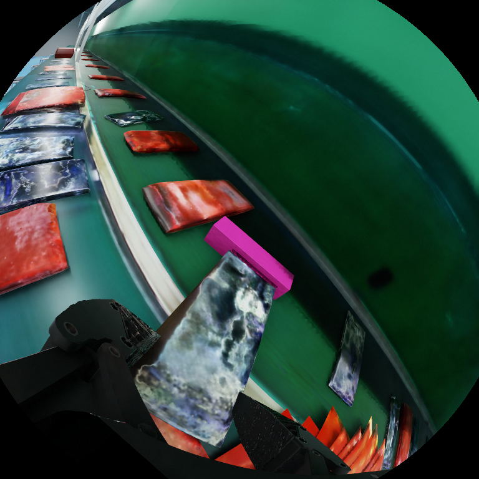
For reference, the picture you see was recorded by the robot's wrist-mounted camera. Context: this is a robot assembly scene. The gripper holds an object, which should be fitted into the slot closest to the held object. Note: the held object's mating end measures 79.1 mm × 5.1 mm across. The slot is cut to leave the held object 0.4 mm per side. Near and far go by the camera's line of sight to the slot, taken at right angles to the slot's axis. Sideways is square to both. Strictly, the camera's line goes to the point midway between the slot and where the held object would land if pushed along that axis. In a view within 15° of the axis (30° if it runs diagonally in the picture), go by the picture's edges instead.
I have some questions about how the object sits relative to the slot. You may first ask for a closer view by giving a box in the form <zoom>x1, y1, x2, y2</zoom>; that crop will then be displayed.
<zoom>80, 190, 350, 460</zoom>
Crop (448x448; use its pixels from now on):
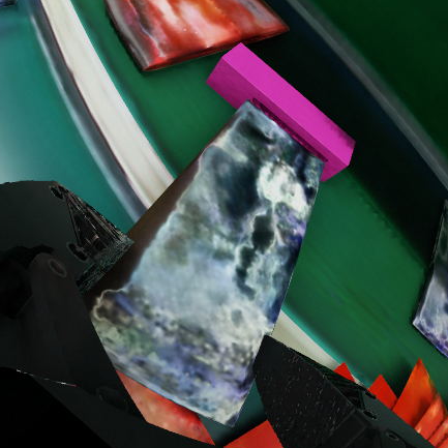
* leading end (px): (286, 132)
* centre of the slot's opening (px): (290, 131)
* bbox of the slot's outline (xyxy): [252, 98, 326, 161]
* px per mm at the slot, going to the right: 1.2
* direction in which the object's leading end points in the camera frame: [0.30, -0.34, 0.89]
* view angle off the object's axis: 33°
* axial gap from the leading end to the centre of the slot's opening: 8.6 mm
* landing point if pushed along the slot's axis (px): (290, 126)
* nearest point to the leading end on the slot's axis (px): (286, 137)
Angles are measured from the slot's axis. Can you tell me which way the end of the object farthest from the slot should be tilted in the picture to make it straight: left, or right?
Left
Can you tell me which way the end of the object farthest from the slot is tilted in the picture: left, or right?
Right
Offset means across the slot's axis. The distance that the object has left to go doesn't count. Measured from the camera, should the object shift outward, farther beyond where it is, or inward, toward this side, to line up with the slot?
Outward
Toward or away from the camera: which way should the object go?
Away from the camera
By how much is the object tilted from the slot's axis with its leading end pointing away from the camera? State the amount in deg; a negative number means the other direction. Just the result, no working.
9
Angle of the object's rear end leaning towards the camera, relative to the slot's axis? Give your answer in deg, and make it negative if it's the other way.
9
